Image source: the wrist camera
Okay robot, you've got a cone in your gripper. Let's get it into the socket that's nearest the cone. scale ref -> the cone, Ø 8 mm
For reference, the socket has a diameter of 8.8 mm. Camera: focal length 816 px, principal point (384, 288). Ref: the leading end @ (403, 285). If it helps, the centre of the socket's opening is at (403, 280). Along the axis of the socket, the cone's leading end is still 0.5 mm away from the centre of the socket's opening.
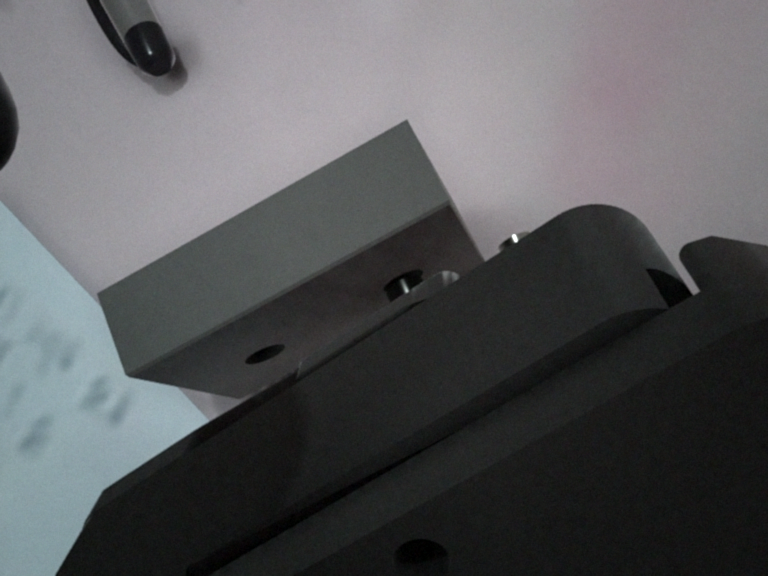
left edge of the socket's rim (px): (383, 290)
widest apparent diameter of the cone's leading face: 39 px
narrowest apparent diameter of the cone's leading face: 16 px
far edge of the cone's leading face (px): (407, 292)
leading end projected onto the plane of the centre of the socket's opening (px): (402, 283)
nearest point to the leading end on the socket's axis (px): (404, 283)

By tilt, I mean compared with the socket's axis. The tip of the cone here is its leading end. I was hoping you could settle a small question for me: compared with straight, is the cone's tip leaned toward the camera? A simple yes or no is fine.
No

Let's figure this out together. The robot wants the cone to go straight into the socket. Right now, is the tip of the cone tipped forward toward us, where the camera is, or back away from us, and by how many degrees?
Back away from us, 6.4 degrees.

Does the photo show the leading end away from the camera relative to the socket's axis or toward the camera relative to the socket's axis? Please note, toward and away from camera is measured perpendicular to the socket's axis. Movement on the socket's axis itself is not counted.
away

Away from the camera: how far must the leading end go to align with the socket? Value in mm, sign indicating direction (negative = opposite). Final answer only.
-1.5

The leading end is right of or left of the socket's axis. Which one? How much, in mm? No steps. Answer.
left, 0.3 mm

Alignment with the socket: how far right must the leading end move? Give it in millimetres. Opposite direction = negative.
0.3
